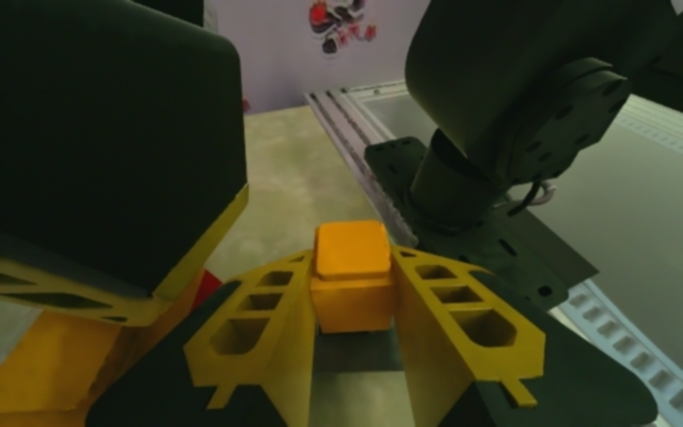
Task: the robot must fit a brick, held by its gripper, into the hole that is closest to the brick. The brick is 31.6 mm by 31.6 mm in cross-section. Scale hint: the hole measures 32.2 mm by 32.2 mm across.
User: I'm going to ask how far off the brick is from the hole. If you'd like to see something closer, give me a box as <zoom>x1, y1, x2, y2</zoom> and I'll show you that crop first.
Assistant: <zoom>290, 190, 470, 370</zoom>
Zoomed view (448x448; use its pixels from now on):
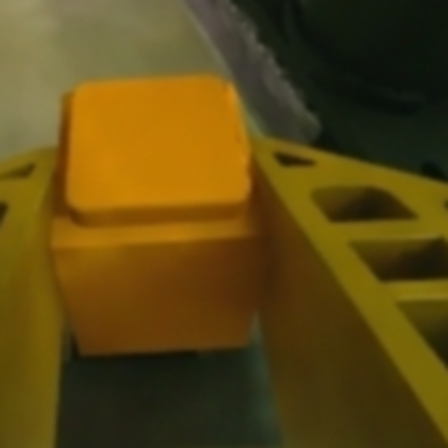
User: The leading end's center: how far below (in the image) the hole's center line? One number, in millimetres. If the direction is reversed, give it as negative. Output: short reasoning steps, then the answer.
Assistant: Leading end at [157, 271], hole at [135, 279]
Gap along the axis ≈ 13.3 mm
Pushed straight in, it lands at [153, 287]
Its miss has a component of 7.5 px down in the image
Scale that way ≈ 4.56 px/mm
Offset = 7.5 / 4.56 = 1.6 mm
=> 1.6
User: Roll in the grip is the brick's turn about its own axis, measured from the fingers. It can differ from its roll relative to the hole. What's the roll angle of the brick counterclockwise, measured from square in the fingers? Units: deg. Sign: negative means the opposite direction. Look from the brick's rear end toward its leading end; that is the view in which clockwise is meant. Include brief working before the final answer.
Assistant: Across its leading end, its midline runs from [82, 275] to [232, 267]
Square in the fingers, that would run from [82, 274] to [233, 268]
So it's rolled about 1° counterclockwise
=> 1
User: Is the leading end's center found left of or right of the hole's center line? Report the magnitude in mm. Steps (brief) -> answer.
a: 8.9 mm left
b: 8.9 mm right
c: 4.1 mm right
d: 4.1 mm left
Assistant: Leading end at [157, 271], hole at [135, 279]
Gap along the axis ≈ 13.3 mm
Pushed straight in, it lands at [153, 287]
Its miss has a component of 17.6 px right
Scale that way ≈ 4.34 px/mm
Offset = 17.6 / 4.34 = 4.1 mm
=> c
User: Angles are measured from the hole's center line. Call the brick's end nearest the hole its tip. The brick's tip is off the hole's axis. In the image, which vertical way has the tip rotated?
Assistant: Down
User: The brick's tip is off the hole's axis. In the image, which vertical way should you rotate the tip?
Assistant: Up
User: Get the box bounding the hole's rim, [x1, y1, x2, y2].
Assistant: [62, 211, 213, 361]
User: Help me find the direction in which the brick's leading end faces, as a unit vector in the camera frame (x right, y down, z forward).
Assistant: [0.05, 0.76, 0.64]
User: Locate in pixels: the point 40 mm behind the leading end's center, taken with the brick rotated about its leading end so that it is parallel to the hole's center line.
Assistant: [176, 196]
